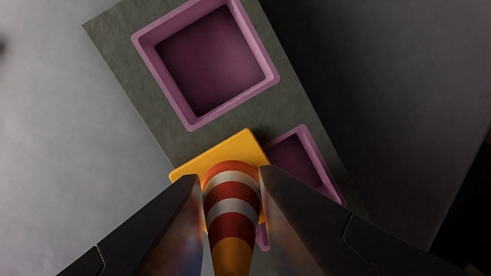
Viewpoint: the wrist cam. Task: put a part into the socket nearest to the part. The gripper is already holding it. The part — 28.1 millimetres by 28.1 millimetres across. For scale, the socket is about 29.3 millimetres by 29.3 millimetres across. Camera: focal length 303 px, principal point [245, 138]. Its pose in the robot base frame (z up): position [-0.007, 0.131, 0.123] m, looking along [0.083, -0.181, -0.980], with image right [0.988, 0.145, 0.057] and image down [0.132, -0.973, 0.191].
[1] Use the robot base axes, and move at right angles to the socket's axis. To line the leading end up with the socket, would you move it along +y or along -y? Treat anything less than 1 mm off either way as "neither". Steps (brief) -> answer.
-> Move right ≈ 15.1 mm, along [0.92, 0.40, 0.00]
Move farther from the camera ≈ 6.3 mm, along [0.40, -0.92, 0.00]
y: 15.1 × 0.4 + 6.3 × -0.92 = 0.2 mm
Answer: neither

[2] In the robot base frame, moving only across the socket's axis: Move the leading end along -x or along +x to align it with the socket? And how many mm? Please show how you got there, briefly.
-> Move right ≈ 15.1 mm, along [0.92, 0.40, 0.00]
Move farther from the camera ≈ 6.3 mm, along [0.40, -0.92, 0.00]
x: 15.1 × 0.92 + 6.3 × 0.4 = 16.4 mm
Answer: +x, 16.4 mm

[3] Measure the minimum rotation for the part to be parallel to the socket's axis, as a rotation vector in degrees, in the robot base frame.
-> [0, 1, 0]

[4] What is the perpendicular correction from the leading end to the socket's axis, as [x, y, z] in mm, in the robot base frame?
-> [16.4, 0.2, 0.0]

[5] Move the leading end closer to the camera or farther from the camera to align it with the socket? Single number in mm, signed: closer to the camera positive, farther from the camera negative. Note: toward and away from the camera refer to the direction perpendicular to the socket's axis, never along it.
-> -6.3

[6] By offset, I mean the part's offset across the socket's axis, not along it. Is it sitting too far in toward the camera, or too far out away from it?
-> Too far in toward the camera
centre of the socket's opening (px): [282, 190]
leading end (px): [232, 187]
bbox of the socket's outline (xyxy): [220, 128, 342, 247]
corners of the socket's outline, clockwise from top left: [220, 175], [302, 128], [342, 205], [265, 247]
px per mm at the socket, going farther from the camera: 2.9
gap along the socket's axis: 2.3 mm
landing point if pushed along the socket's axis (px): [232, 185]
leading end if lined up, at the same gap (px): [284, 193]
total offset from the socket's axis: 16.4 mm
